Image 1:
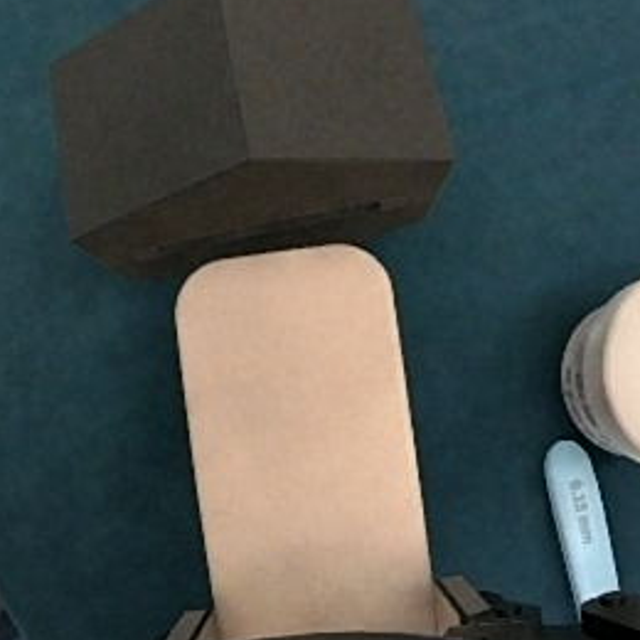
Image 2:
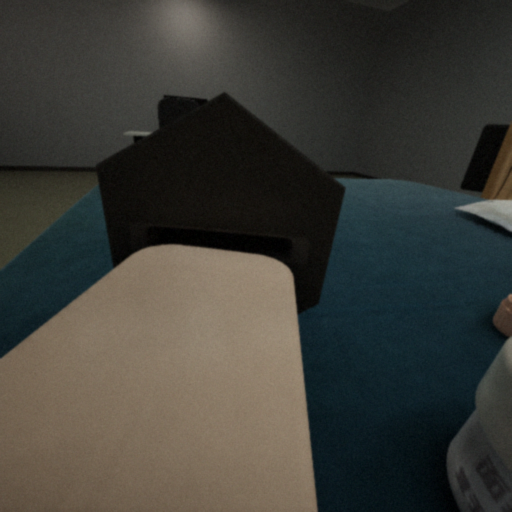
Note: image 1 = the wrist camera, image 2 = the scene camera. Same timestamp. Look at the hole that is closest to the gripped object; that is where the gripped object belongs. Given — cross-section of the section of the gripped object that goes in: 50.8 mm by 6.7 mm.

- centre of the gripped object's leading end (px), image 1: (277, 252)
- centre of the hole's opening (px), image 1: (269, 227)
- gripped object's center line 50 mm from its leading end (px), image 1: (305, 466)
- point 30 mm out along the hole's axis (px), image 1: (295, 352)
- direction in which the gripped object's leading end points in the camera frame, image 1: [-0.14, -0.99, 0.05]
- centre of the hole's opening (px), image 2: (220, 243)
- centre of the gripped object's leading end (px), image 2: (219, 256)
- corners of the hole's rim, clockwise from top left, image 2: (145, 225), (294, 238), (290, 260), (148, 248)
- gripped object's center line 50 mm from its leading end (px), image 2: (159, 374)
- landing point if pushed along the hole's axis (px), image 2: (221, 249)
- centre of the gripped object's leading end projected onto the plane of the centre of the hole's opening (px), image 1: (272, 229)
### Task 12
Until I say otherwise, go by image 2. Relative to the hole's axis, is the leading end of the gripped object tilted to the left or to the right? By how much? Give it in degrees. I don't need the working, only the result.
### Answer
right, 4°
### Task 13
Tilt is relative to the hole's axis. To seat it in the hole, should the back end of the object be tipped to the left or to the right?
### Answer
right
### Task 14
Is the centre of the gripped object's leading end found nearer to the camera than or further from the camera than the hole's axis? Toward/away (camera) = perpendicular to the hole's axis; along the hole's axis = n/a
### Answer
further
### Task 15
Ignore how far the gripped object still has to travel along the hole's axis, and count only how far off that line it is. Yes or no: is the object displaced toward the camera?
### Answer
No
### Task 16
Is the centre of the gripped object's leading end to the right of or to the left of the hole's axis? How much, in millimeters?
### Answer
right, 1.0 mm
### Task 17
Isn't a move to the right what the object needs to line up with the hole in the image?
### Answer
No
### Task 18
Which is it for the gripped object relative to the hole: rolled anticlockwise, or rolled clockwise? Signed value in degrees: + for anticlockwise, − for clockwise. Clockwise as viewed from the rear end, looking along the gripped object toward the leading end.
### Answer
0
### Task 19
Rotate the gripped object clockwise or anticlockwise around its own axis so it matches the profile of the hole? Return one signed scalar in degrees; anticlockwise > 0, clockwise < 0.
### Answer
0
